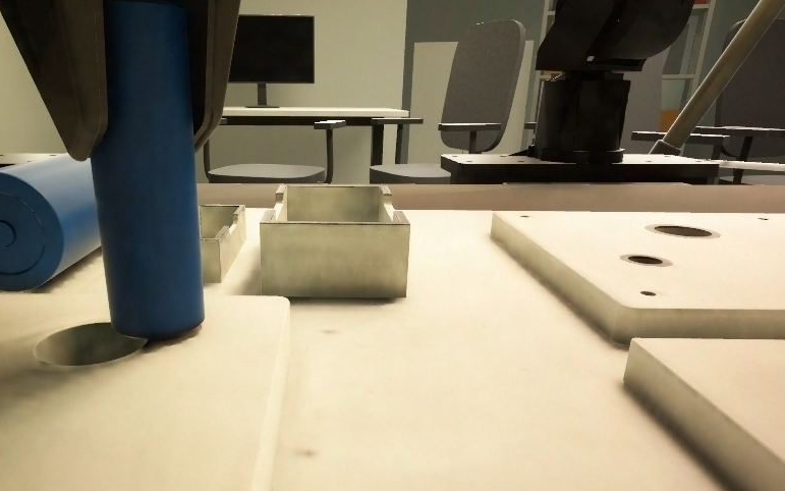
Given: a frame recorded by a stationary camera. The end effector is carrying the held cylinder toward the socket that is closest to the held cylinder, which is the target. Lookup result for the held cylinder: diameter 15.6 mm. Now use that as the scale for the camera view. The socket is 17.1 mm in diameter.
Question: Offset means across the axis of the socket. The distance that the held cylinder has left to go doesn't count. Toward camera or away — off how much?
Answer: 2.7 mm away from the camera.
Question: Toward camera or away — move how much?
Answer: 2.7 mm toward the camera.
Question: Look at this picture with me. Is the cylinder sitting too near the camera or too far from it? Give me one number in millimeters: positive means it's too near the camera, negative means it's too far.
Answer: -2.7 mm
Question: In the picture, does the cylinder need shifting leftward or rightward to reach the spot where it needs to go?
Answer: It needs shifting leftward.
